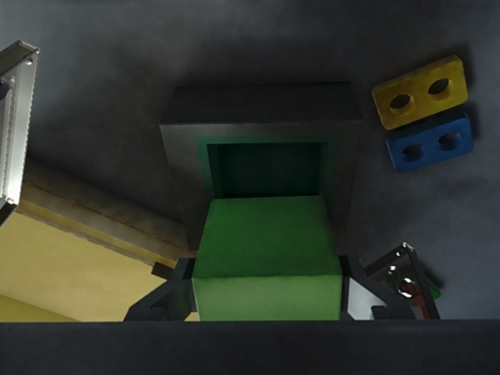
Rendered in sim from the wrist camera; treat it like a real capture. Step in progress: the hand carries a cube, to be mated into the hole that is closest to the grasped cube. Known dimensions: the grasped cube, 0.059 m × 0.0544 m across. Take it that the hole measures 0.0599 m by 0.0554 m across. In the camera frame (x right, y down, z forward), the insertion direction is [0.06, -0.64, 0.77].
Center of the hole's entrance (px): [268, 186]
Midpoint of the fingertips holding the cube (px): [267, 266]
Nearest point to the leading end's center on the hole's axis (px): [267, 199]
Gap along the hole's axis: 1.06 cm
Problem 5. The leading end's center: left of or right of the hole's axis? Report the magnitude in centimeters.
0.12 cm right
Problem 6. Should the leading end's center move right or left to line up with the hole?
Left
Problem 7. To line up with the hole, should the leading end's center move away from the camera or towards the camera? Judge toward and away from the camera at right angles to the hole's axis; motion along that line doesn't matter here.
Towards
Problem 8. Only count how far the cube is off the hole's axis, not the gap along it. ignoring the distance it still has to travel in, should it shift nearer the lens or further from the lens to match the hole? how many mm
nearer the lens, 29.1 mm
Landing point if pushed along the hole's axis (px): [269, 225]
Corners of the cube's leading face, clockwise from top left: [211, 198], [323, 194], [320, 274], [222, 276]
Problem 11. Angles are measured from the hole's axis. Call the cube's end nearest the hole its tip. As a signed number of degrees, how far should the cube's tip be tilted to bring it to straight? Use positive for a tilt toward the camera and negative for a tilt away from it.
+11°
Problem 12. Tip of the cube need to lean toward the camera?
Yes
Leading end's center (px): [269, 238]
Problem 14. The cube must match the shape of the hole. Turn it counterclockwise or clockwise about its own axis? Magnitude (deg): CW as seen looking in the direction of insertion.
1° clockwise
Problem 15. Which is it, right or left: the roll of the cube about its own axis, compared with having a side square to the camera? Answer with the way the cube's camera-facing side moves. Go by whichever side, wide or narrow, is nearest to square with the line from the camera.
Left
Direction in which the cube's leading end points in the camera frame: [0.04, -0.48, 0.88]
